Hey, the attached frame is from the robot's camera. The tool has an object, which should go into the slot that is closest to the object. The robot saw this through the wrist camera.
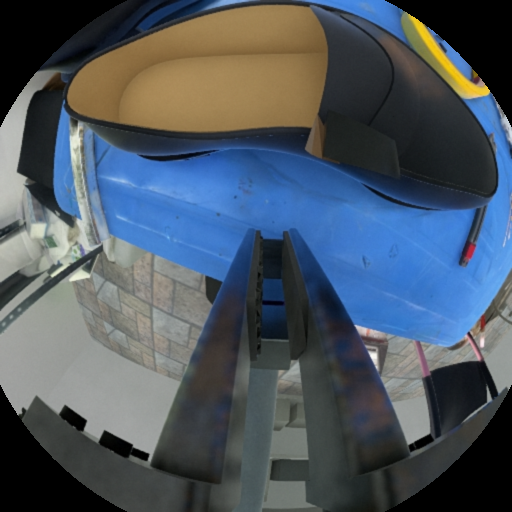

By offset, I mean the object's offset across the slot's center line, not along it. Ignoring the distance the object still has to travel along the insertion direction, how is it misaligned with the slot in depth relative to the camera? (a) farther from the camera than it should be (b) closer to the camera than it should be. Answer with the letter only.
a
